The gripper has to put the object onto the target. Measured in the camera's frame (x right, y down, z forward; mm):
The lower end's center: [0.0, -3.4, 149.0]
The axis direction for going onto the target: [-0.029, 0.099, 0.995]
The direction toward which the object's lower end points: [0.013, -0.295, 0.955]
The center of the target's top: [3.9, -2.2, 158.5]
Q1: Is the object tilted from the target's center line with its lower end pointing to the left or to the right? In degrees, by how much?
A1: 2° right
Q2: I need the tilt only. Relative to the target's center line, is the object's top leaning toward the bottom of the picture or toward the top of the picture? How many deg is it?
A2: 23° down
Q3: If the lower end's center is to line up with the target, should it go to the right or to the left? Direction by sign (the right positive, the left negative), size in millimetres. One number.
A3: 4.2
